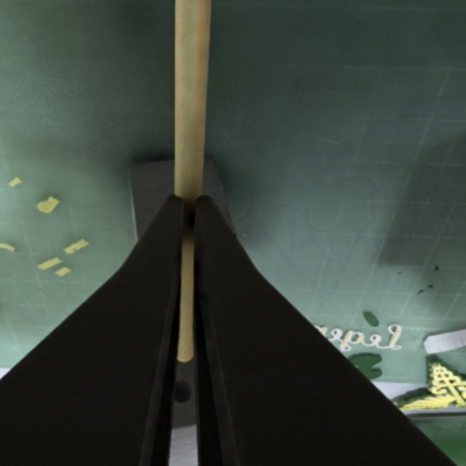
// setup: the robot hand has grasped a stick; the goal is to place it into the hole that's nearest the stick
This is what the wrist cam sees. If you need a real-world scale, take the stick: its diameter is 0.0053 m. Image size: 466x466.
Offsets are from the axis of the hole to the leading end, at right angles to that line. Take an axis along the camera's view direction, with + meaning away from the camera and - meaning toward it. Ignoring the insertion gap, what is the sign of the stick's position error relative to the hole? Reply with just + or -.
+
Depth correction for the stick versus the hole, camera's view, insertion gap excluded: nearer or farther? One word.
nearer
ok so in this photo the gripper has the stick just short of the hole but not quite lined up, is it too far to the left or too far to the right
too far to the right
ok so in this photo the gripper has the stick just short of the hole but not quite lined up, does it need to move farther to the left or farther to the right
farther to the left
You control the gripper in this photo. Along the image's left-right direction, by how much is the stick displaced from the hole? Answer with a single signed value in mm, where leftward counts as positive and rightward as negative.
-0.6 mm
